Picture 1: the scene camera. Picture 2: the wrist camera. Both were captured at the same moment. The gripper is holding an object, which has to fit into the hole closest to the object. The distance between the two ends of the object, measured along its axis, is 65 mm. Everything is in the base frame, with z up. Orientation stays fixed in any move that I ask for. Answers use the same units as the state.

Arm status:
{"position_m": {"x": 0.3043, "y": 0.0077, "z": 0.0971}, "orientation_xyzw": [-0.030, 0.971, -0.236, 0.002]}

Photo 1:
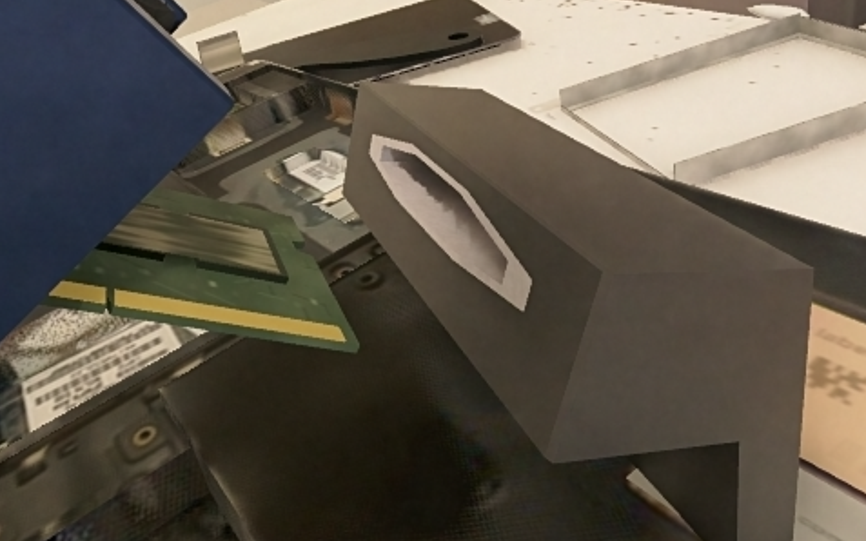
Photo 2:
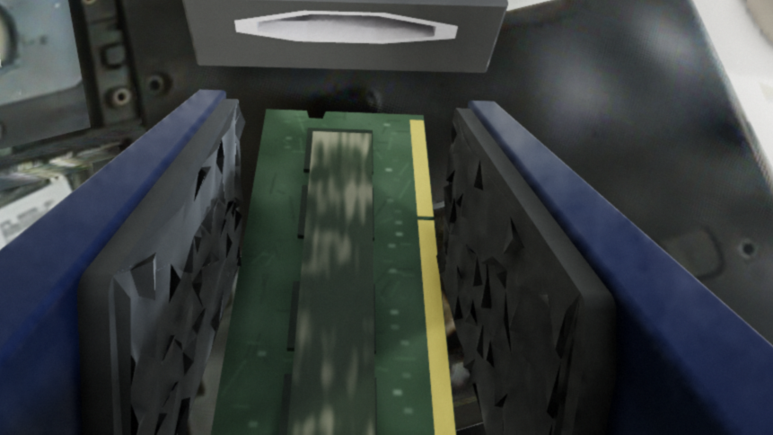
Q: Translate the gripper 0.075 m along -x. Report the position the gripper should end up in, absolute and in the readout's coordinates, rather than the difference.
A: {"x": 0.2293, "y": 0.0077, "z": 0.0971}
